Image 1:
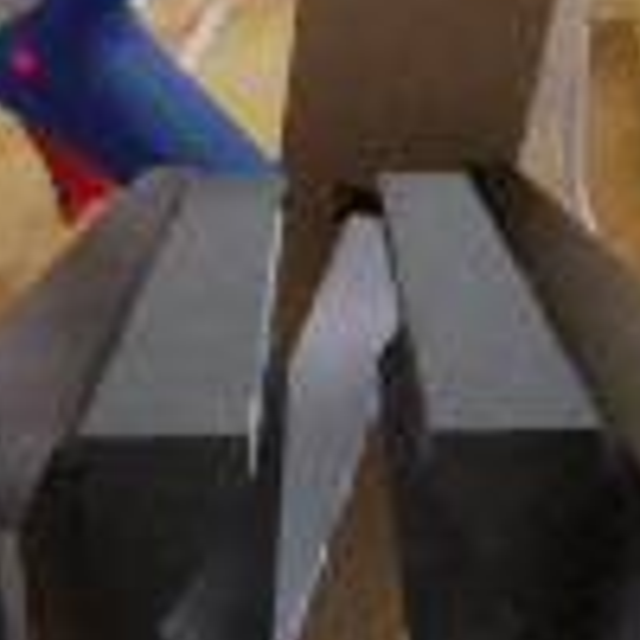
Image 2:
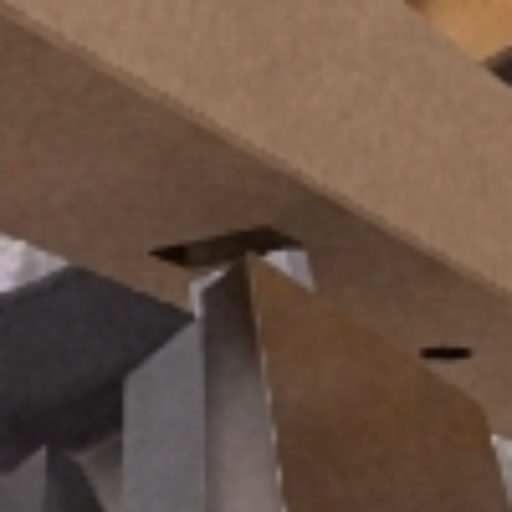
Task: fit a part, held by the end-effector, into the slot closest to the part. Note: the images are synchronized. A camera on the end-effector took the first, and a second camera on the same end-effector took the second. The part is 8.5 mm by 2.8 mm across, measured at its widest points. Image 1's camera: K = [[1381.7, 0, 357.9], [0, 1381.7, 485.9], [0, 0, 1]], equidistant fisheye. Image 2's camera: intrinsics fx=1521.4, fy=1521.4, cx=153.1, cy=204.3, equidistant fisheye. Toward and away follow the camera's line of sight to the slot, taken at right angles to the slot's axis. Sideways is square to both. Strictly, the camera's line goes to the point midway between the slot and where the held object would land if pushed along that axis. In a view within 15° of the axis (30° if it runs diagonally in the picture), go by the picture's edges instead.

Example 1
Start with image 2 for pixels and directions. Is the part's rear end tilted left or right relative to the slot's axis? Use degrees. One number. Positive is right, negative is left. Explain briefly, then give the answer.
Leading end at (246, 266)
10 mm back along its center line: (276, 406)
If it were straight, that would be at (240, 406)
The difference has a component of 35.7 px right
At about 14.75 px/mm, that's 35.7 / 14.75 = 2.4 mm
Its rear end leans asin(2.4 / 10) = 14° that way, so its leading end points left
Final answer: 14
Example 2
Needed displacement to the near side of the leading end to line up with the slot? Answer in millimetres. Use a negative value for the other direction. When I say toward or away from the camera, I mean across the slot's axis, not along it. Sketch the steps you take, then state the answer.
Image 2: leading end at (246, 266), slot at (224, 248)
Image 1: leading end at (393, 231), slot at (382, 217)
Let g be the gap along the axis, d the offset away from image 2's camera, and s the offset to the right in image 2
s ≈ 1.5 mm
In image 2 it looks 1.1 mm out along the axis: 0.95 g + 0.32 d = 1.1
In image 1 it looks 0.5 mm out along the axis: 0.6 g + 0.78 d + 0.18 s = 0.5
Solving: g = 1.4 mm, d = -0.8 mm
Final answer: -0.8
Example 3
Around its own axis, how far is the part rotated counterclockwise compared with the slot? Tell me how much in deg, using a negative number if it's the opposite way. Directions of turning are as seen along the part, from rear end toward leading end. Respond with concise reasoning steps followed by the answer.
Across its leading end, its midline runs from (198, 283) to (295, 248)
Matched to the slot, that would run from (197, 283) to (296, 248)
So it's rolled about 1° counterclockwise
Final answer: 1
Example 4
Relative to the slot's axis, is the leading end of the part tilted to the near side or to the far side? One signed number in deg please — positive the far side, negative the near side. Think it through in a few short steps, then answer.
If it were straight, the part would be seen about 72° from end-on
It's seen about 79° from end-on
Its rear end leans 79 - 72 = 7° to the far side, so its leading end points to the near side
Final answer: -7
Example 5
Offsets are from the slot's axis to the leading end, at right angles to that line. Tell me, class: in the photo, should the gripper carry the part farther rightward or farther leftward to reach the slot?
It should carry it farther leftward.
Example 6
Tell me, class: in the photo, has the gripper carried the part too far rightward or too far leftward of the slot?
It has carried it too far rightward.
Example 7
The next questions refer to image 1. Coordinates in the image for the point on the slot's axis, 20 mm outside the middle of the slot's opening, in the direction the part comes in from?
(296, 326)
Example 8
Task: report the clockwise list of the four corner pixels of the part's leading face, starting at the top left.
(351, 211), (436, 232), (434, 251), (350, 231)
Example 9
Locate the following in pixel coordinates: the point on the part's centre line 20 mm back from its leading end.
(332, 389)
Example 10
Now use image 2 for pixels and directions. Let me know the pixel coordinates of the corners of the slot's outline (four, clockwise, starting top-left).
(144, 251), (266, 225), (306, 246), (186, 270)
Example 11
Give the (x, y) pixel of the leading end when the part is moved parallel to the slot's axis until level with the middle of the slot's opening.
(246, 245)
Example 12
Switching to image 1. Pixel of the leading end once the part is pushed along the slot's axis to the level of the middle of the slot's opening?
(399, 224)
